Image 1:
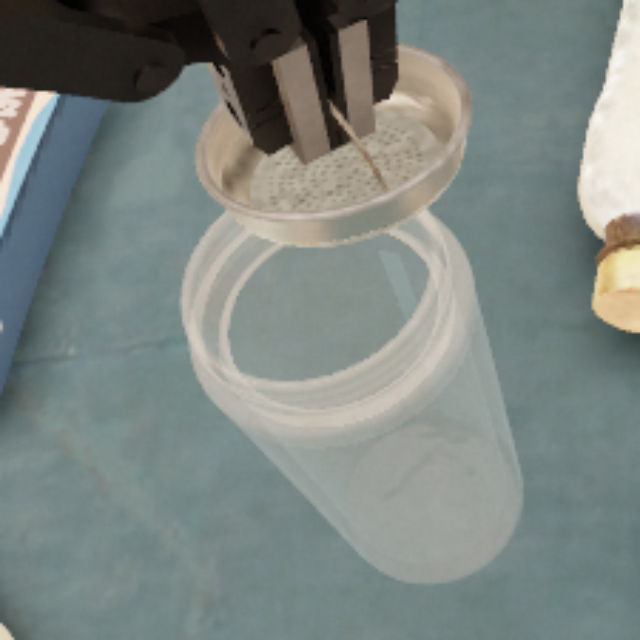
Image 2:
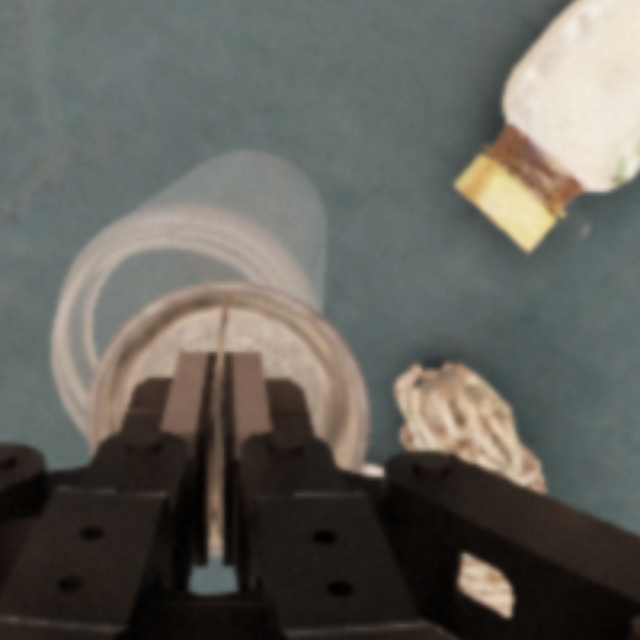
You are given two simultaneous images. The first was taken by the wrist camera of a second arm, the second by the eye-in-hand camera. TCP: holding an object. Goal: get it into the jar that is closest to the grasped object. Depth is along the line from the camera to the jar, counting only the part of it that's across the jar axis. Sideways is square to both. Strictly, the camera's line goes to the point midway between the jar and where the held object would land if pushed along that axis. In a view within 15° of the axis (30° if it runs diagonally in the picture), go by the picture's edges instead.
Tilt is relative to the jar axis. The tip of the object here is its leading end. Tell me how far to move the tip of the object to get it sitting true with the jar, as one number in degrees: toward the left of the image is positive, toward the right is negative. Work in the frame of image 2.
-2.3°
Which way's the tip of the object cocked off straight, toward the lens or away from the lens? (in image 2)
Away
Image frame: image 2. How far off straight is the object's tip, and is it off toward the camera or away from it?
10.9°, away from the camera
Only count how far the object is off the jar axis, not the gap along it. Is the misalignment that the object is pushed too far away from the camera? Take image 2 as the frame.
No
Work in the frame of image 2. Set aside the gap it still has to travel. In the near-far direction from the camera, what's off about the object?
It's too near the camera.
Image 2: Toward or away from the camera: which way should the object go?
Away from the camera
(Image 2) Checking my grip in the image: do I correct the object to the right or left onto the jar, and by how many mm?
Left, 14.6 mm
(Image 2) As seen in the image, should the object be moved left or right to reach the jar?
Left
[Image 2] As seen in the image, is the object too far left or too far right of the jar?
Too far right
